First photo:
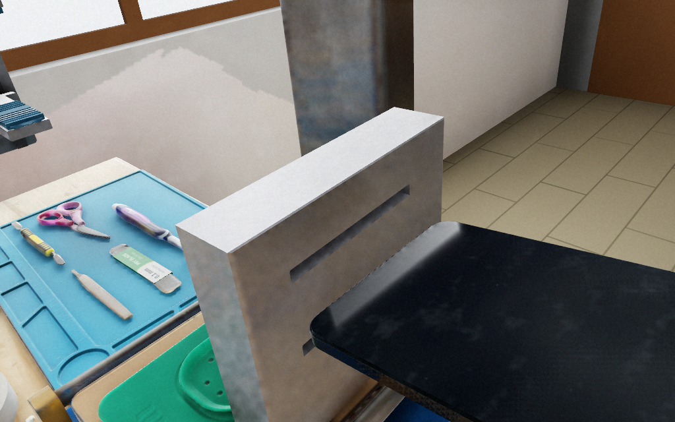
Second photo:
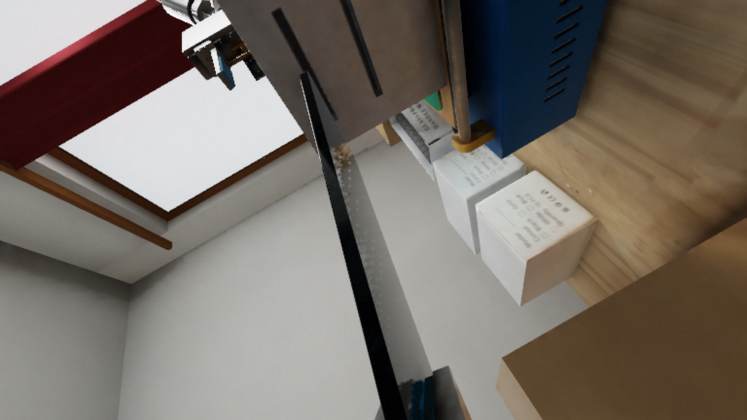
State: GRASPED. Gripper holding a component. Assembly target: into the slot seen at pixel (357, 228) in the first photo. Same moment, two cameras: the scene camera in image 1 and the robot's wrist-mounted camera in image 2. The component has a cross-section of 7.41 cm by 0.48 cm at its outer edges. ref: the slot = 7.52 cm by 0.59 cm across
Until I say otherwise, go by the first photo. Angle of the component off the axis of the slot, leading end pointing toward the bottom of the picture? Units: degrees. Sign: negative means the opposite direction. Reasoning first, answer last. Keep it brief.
Leading end at (380, 271)
50 mm back along its center line: (521, 320)
If it were straight, that would be at (524, 334)
The difference has a component of 12.6 px toward the top of the picture
At about 3.64 px/mm, that's 12.6 / 3.64 = 3.5 mm
Its back end leans asin(3.5 / 50) = 4° that way, so its leading end points toward the bottom of the picture
=> 4
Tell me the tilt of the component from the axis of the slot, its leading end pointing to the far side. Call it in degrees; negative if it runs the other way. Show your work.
If it were straight, the component would be seen about 61° from end-on
It's seen about 54° from end-on
Its back end leans 61 - 54 = 7° to the near side, so its leading end points to the far side
=> 7
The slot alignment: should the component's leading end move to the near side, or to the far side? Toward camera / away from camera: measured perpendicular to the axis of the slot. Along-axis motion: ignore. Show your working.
The first photo: leading end at (380, 271), slot at (357, 228)
The second photo: leading end at (331, 122), slot at (310, 74)
Let g be the gap along the axis, d the offset away from the first photo's camera, and s the offset downward in the first photo
s ≈ 11.2 mm
In the first photo it looks 12.6 mm out along the axis: 0.84 g + 0.55 d - 0.02 s = 12.6
In the second photo it looks 28.6 mm out along the axis: 0.39 g - 0.61 d + 0.69 s = 28.6
Solving: g = 26.6 mm, d = -17.2 mm
=> Far side
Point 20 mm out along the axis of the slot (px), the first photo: (398, 244)
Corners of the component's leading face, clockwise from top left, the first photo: (305, 322), (436, 220), (437, 231), (309, 334)
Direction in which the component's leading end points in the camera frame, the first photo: [-0.71, -0.19, 0.68]
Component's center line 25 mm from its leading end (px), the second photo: (339, 147)
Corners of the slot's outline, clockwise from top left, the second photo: (270, 12), (280, 7), (338, 119), (331, 123)
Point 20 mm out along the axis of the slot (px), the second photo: (318, 86)
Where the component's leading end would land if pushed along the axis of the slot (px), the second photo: (319, 103)
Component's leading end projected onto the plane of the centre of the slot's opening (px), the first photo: (322, 245)
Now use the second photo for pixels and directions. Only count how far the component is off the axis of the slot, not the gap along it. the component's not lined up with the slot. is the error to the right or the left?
to the right
